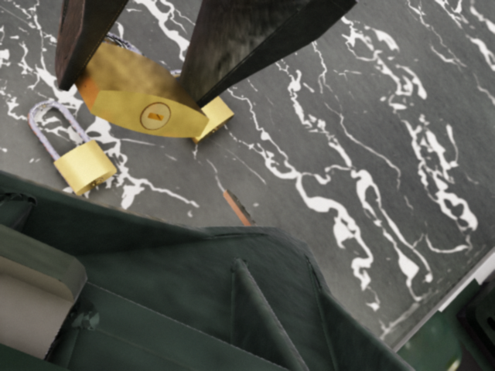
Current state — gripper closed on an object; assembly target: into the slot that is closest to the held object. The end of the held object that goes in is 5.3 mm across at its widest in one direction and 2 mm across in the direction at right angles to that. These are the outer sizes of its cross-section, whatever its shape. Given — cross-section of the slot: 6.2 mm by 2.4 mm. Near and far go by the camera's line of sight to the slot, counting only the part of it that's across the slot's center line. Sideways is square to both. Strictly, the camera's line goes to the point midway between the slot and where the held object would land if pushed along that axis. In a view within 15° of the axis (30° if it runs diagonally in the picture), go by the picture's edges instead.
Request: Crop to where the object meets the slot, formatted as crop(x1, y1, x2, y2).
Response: crop(110, 90, 290, 270)
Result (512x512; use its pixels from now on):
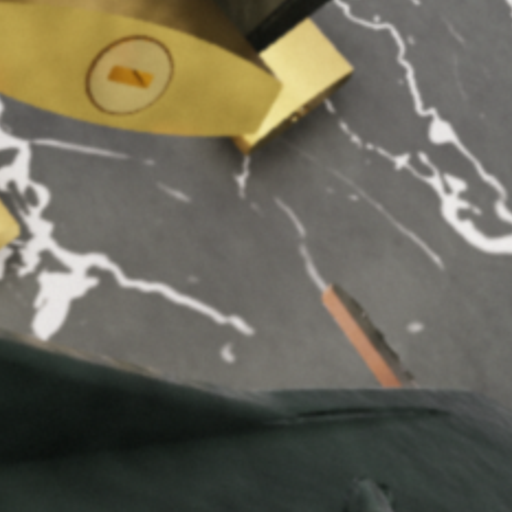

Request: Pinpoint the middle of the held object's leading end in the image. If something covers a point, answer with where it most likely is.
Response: (330, 289)

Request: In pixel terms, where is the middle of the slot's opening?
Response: (130, 77)

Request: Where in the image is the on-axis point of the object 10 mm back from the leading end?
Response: (373, 348)

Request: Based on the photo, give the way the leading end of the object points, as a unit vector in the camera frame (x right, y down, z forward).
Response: [-0.49, -0.62, 0.61]

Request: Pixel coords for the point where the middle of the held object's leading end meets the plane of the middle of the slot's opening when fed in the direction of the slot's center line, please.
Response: (170, 79)

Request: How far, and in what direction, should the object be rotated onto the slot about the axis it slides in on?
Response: 11 degrees counterclockwise

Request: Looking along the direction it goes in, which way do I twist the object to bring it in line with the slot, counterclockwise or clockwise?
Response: Twist it 11° counterclockwise.

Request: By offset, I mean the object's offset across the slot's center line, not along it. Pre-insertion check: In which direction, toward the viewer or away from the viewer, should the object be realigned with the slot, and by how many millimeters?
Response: Toward the viewer, 4.2 mm

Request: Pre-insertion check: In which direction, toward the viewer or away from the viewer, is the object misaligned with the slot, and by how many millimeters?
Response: Away from the viewer, 4.2 mm

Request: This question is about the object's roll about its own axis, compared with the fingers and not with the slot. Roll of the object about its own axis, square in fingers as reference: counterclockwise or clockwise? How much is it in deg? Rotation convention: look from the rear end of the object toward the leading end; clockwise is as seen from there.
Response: 10° clockwise

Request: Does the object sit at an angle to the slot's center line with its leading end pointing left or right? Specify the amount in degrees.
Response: 1° right
